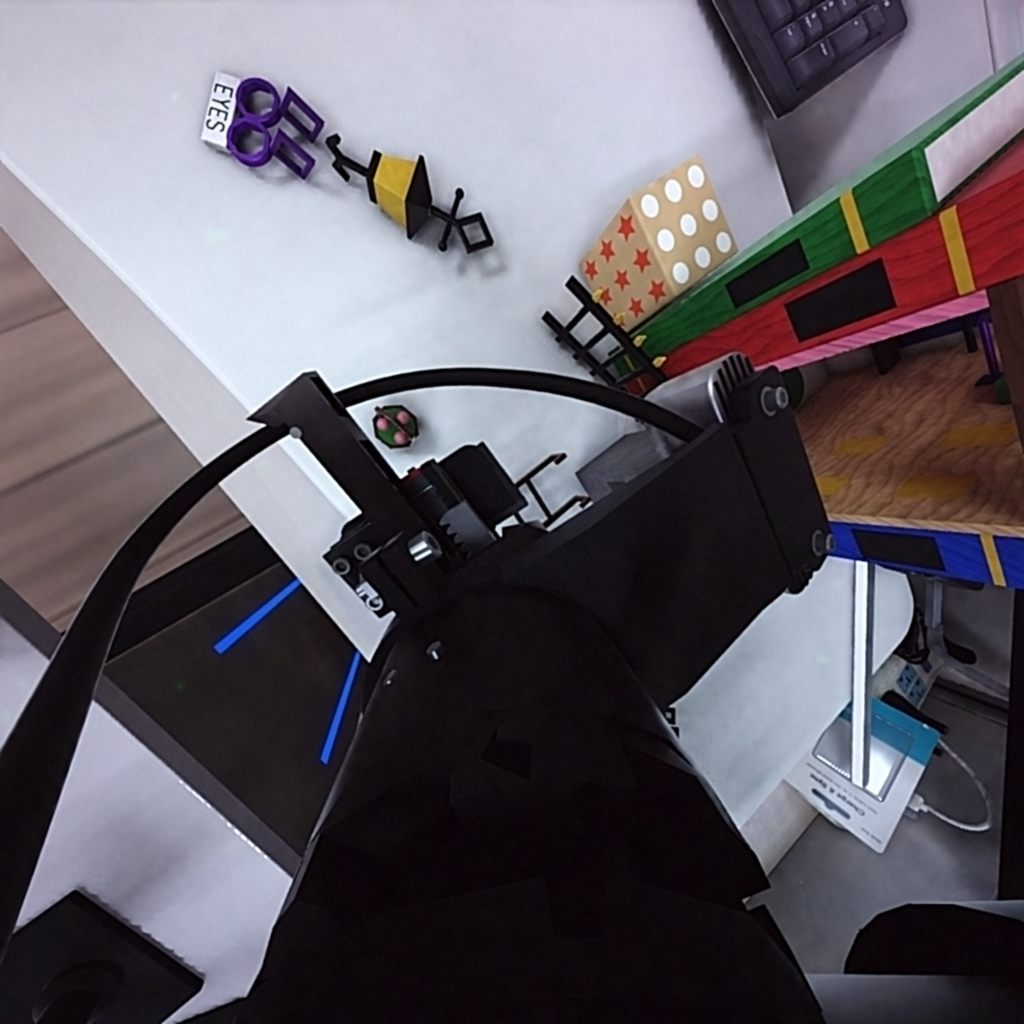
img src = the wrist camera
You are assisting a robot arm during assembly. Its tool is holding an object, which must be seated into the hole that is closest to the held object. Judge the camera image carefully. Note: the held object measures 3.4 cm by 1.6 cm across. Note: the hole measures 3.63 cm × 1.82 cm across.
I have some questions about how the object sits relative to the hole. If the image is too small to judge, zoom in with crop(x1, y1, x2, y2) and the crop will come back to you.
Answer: crop(440, 310, 730, 600)
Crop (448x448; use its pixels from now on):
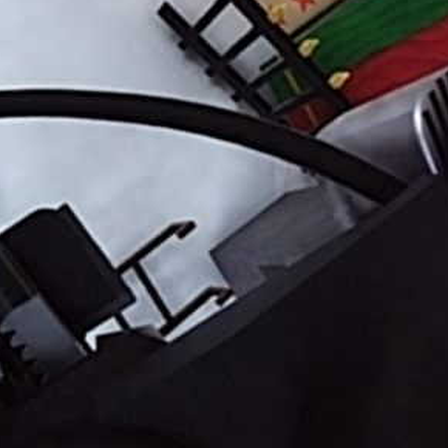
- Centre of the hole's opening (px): (291, 302)
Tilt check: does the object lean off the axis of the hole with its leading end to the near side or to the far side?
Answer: Far side
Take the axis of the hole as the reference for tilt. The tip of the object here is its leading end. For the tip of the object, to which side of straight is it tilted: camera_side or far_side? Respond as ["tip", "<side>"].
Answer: ["tip", "far_side"]
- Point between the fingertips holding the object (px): (70, 358)
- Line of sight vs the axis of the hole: 63°
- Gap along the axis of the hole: 19.6 mm
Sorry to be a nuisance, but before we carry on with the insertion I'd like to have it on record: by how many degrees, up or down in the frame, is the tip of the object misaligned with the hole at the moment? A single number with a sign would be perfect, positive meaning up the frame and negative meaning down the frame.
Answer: +2°
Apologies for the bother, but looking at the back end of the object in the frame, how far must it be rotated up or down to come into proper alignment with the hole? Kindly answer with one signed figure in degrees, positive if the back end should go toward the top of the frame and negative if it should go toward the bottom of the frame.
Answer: +2°
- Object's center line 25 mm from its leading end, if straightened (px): (154, 295)
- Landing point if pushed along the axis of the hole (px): (240, 229)
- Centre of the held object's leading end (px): (203, 257)
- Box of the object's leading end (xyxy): [172, 219, 235, 294]
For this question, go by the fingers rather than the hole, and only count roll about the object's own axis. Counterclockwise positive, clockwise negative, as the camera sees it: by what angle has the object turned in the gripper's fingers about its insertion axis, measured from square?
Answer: -5°
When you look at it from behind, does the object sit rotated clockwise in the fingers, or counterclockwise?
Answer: clockwise
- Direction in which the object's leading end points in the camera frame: [0.75, -0.61, 0.26]
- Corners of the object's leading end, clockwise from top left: (172, 222), (193, 219), (235, 294), (212, 291)
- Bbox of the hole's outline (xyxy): [257, 264, 328, 340]
